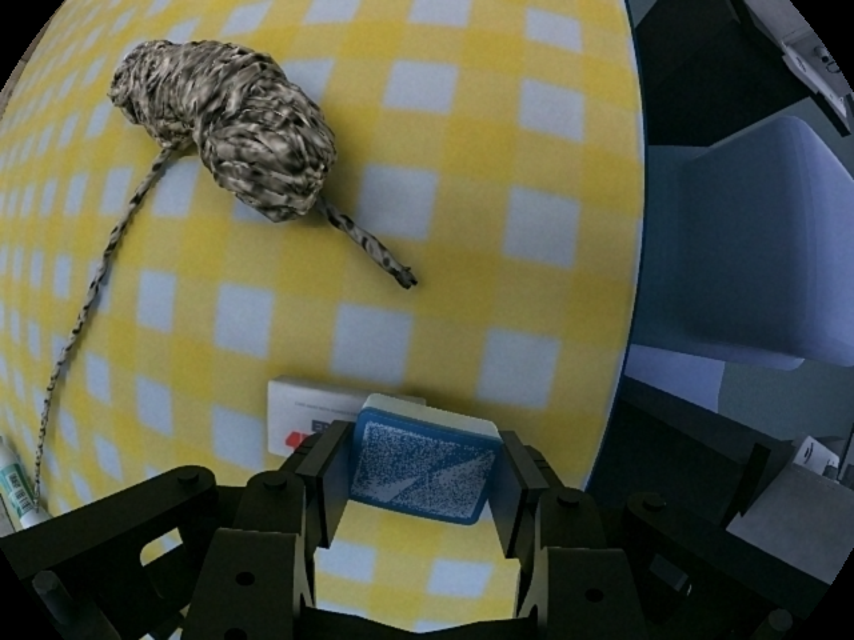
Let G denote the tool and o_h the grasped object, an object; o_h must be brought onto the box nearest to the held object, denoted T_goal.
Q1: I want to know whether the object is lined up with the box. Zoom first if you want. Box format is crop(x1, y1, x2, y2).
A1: crop(180, 160, 660, 640)
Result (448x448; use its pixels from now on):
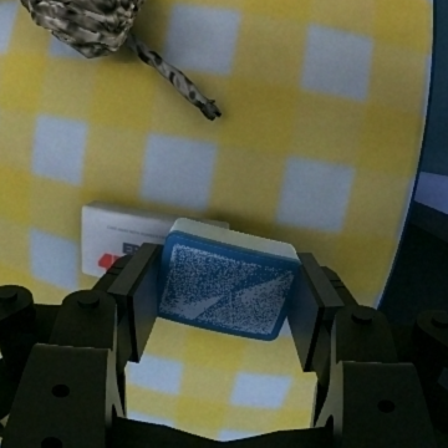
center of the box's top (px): [148, 256]
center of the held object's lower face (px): [225, 268]
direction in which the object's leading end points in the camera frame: [0.00, -0.07, 1.00]
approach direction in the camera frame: [0.00, -0.06, 1.00]
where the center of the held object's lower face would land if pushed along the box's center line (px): [226, 261]
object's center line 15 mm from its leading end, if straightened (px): [225, 287]

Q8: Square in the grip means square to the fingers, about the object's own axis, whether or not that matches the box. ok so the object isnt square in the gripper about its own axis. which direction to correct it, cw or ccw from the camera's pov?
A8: ccw

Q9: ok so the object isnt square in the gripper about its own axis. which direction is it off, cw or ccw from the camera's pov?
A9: cw

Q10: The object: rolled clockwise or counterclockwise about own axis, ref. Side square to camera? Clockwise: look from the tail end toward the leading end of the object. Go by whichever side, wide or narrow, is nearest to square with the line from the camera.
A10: clockwise

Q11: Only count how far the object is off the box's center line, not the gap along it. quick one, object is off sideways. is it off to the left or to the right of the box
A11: to the right

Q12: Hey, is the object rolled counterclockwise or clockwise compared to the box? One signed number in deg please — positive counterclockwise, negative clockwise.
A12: -7
